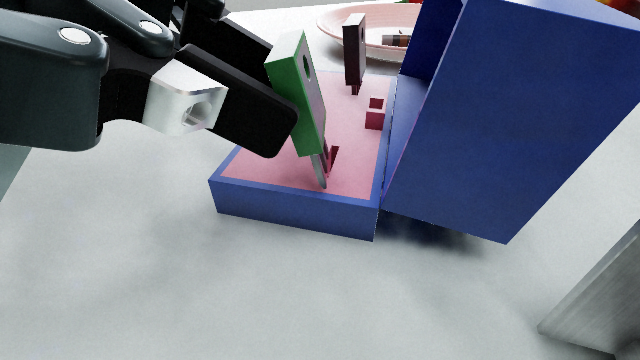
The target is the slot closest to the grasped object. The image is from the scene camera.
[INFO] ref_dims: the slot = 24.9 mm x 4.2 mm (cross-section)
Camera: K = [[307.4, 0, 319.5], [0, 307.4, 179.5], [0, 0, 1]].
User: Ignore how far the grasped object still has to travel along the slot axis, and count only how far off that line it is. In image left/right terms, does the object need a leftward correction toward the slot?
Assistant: No
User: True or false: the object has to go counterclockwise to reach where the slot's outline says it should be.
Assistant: False.
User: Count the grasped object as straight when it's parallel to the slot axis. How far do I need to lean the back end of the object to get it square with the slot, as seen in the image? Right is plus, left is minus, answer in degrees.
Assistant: 14.7°
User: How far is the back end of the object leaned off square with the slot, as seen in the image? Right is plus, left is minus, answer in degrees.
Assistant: -14.7°
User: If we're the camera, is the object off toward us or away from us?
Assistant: toward us
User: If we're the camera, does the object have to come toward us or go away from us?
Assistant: away from us
